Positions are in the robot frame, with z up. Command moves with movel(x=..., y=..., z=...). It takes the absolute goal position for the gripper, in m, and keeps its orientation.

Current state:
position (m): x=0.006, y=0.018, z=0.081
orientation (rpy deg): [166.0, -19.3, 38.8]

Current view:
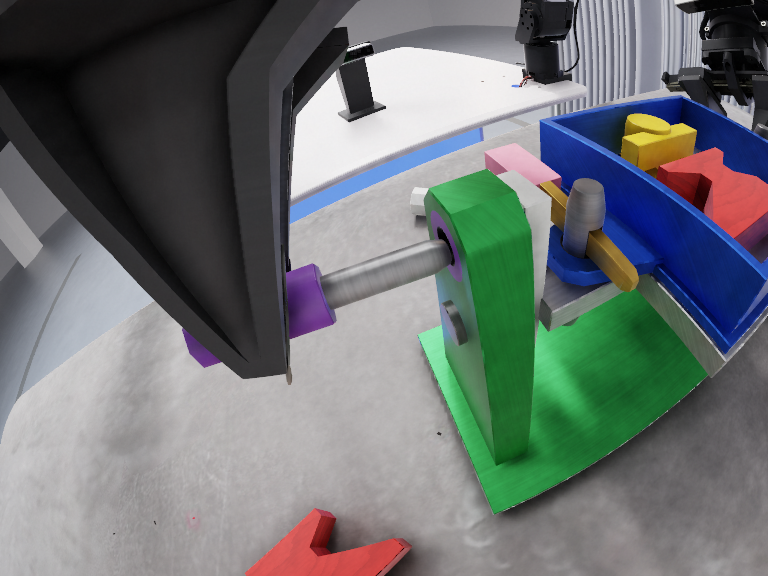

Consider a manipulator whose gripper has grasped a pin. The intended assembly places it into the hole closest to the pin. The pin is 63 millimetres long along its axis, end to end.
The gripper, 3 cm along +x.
movel(x=0.036, y=0.018, z=0.081)
